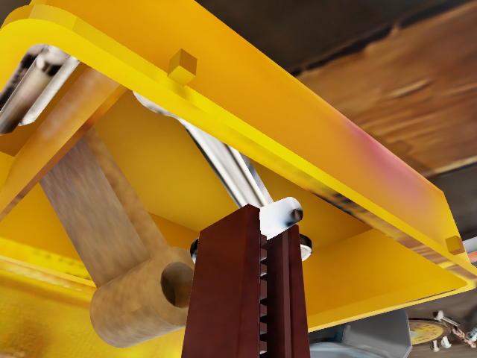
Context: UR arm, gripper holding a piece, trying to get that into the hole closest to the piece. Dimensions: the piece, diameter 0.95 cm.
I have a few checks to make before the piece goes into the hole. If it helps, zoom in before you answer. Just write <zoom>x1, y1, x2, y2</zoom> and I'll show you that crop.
<zoom>110, 160, 300, 350</zoom>
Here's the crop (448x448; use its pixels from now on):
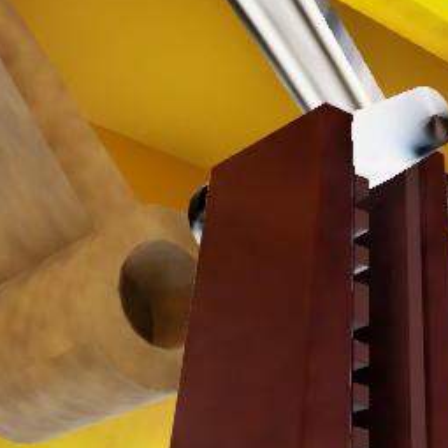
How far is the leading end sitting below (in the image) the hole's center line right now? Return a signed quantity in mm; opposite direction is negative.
-5.5
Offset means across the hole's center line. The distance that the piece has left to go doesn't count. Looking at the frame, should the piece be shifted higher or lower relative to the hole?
Lower
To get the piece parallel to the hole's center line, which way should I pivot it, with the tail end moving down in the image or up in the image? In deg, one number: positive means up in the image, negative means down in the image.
1
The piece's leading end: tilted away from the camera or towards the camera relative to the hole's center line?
Away
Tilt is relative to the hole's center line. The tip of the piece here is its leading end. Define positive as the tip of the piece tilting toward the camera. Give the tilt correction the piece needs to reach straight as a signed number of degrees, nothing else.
4
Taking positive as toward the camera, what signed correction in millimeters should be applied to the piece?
+3.3 mm
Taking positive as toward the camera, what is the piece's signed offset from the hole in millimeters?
-3.3 mm
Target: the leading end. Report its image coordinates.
(219, 219)
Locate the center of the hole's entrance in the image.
(165, 293)
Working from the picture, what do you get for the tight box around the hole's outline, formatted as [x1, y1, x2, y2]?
[118, 239, 210, 350]
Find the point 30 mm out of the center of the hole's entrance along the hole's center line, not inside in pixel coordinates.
(317, 222)
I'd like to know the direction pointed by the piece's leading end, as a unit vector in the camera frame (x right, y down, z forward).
[-0.63, 0.39, 0.67]
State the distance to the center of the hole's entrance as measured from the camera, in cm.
14.3 cm
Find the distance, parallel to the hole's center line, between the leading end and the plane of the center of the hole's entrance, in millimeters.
11.8 mm
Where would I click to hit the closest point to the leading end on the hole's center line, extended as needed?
(220, 267)
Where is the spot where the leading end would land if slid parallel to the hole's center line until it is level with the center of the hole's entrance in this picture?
(165, 247)
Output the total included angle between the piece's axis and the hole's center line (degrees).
4°
